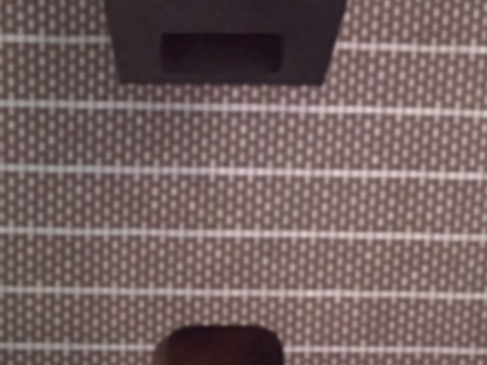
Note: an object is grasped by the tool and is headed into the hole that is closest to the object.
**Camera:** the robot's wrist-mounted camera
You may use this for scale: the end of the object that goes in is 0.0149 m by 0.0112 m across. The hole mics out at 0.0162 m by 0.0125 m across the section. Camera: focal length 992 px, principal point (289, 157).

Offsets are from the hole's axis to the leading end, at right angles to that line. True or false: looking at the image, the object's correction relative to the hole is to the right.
True

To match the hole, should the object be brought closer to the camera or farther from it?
Closer

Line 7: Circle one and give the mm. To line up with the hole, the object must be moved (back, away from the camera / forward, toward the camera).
Forward, toward the camera, 8.3 mm
